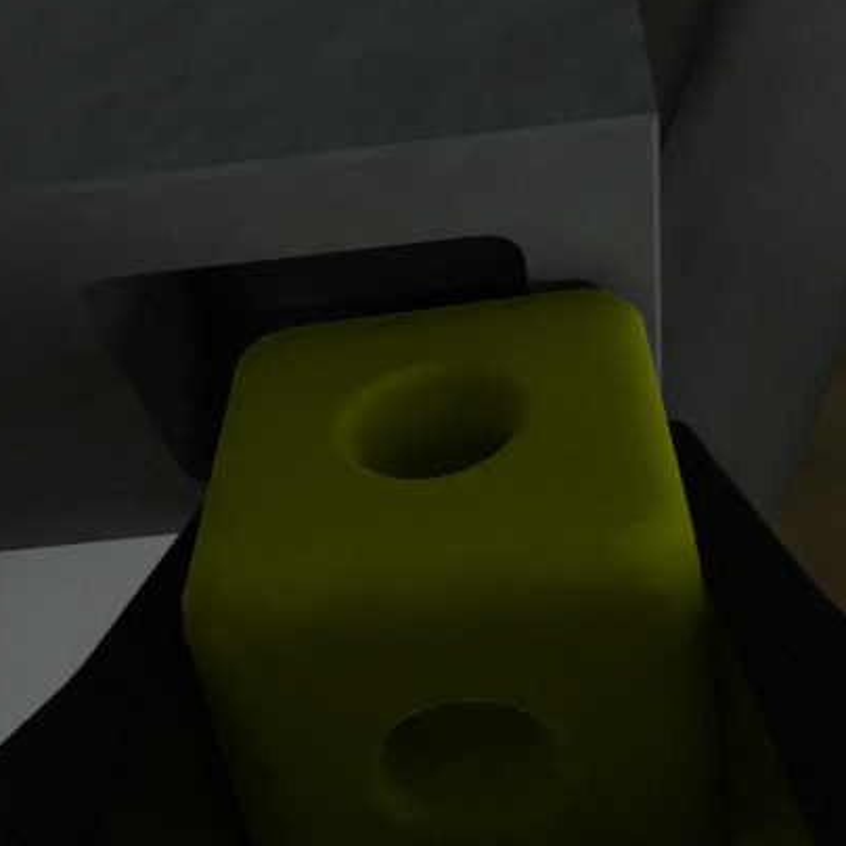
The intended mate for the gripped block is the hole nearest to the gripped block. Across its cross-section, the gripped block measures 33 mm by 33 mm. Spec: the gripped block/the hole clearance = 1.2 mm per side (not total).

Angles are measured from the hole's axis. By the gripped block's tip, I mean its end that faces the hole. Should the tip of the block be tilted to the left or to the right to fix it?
The tip should be tilted to the left.
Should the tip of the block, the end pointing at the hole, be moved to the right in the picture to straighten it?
No
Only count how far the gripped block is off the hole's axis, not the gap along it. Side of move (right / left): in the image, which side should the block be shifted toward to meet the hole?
Left
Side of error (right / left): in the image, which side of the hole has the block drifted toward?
Right
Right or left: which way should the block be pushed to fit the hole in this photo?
It should be pushed to the left.
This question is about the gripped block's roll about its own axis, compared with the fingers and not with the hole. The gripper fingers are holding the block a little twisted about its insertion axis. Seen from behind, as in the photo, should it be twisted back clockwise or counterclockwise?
Clockwise
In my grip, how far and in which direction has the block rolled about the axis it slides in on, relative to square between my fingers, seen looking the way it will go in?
2° counterclockwise
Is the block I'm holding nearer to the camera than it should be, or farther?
It's farther than it should be.
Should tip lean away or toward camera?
toward
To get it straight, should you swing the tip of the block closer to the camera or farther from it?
closer
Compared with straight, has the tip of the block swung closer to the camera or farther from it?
farther
